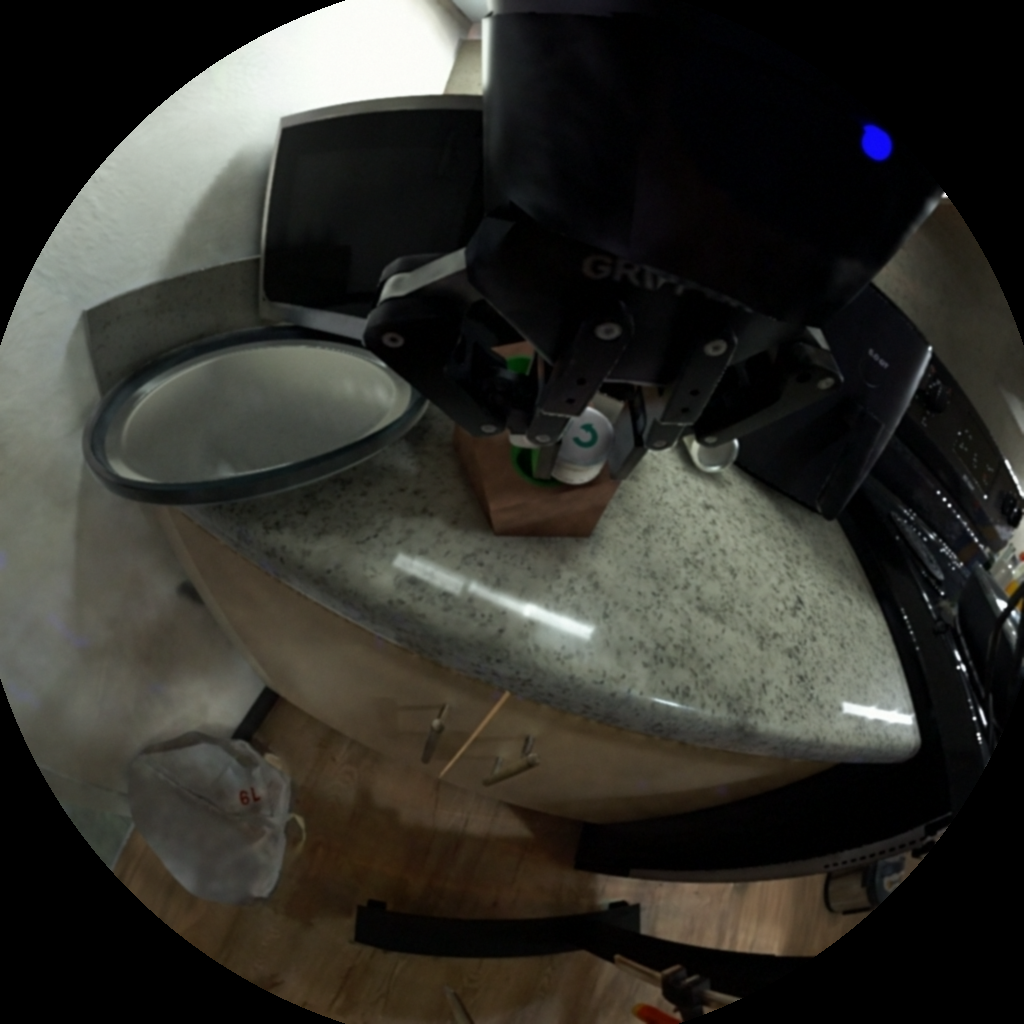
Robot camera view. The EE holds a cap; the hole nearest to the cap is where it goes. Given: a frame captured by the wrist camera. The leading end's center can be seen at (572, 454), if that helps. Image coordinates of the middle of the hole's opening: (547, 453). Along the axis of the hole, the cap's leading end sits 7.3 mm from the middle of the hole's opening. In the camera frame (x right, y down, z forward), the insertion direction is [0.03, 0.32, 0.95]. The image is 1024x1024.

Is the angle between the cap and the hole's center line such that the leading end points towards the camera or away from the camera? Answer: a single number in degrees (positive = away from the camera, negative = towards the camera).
5
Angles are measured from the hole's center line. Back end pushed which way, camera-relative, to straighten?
Away from the camera.
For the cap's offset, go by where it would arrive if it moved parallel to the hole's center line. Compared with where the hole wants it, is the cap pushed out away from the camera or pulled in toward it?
Pulled in
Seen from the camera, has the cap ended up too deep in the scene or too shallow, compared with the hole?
Too shallow
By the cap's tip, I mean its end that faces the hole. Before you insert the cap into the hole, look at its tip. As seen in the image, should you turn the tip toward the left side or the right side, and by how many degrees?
The right side, 4 degrees
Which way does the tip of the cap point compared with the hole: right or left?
Left
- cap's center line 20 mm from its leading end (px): (580, 437)
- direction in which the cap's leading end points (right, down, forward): [-0.02, 0.23, 0.97]
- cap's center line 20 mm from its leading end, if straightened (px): (577, 433)
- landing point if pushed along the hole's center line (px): (570, 461)
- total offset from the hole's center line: 12.3 mm
